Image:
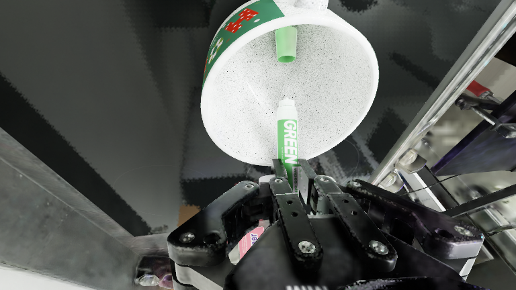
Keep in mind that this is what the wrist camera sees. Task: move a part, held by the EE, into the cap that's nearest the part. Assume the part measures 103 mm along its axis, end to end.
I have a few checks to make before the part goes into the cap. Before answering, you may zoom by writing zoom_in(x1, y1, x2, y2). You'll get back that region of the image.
zoom_in(220, 40, 350, 170)
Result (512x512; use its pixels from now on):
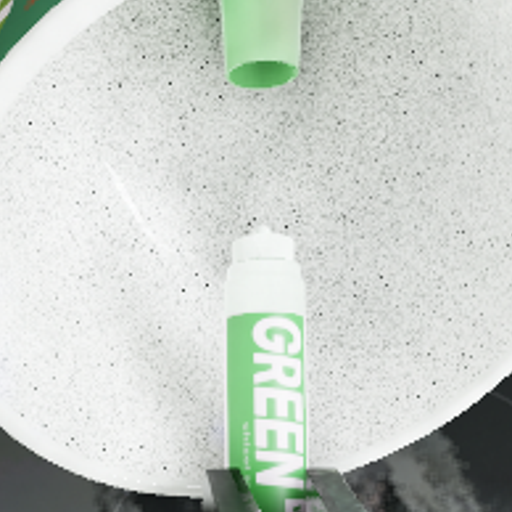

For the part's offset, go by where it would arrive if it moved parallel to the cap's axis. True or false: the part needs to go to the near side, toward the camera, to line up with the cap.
True

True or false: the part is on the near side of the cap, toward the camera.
False

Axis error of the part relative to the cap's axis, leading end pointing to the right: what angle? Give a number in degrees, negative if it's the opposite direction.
-1

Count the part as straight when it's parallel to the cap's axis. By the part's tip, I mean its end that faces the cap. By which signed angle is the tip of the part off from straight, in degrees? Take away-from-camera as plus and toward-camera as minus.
+5°

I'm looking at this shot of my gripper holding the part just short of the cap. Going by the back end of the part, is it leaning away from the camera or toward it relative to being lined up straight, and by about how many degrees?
Toward the camera, 5°

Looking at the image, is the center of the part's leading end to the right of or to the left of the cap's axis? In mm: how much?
0 mm
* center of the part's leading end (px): (262, 226)
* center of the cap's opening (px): (261, 74)
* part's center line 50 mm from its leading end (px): (266, 451)
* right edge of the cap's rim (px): (295, 72)
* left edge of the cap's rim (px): (228, 77)
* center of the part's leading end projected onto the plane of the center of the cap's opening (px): (261, 83)
